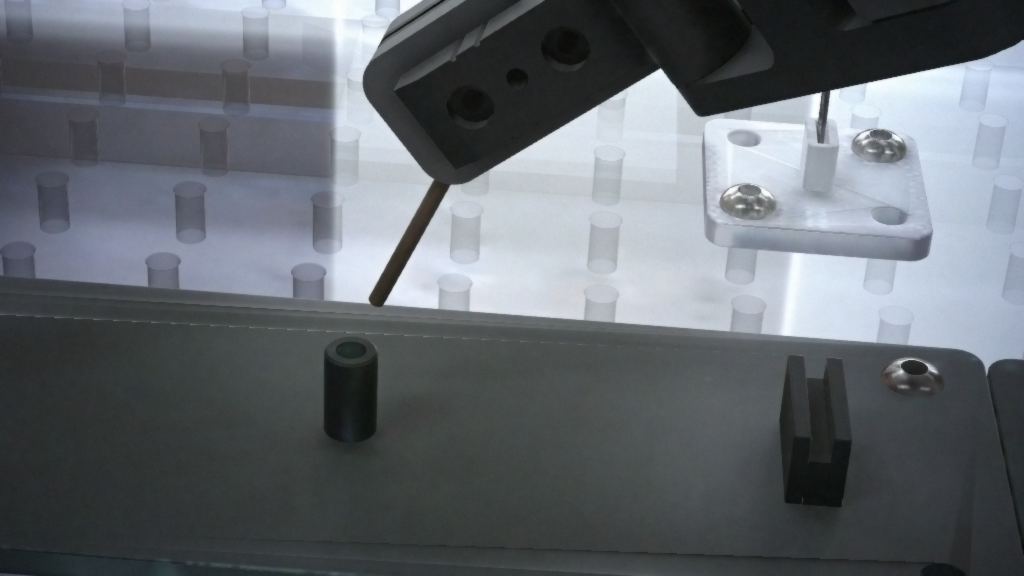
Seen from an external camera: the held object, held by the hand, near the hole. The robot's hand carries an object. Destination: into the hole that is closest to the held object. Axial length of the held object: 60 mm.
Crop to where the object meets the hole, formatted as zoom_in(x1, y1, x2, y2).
zoom_in(270, 140, 530, 400)
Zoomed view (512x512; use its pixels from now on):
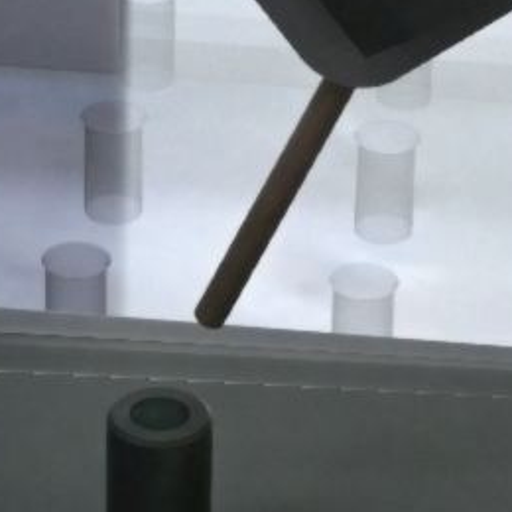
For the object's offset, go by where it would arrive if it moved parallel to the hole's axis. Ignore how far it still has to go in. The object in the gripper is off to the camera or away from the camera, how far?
Away from the camera, 6.6 mm.
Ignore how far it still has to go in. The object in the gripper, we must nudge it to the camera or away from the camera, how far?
To the camera, 6.6 mm.
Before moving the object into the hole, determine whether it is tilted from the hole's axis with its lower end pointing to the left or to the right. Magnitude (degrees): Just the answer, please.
23° left
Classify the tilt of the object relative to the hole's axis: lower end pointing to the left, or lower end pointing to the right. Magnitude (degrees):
23° left
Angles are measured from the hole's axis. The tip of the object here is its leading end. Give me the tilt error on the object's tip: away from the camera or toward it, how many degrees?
Away from the camera, 4°
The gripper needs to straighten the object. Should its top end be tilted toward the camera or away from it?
away
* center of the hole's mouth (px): [159, 413]
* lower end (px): [207, 319]
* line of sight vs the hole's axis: 56°
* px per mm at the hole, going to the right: 13.4
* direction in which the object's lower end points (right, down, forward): [-0.44, 0.74, 0.52]
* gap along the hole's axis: 4.2 mm
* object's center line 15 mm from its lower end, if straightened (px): [211, 148]
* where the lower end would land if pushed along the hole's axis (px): [206, 366]
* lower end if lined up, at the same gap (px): [160, 366]
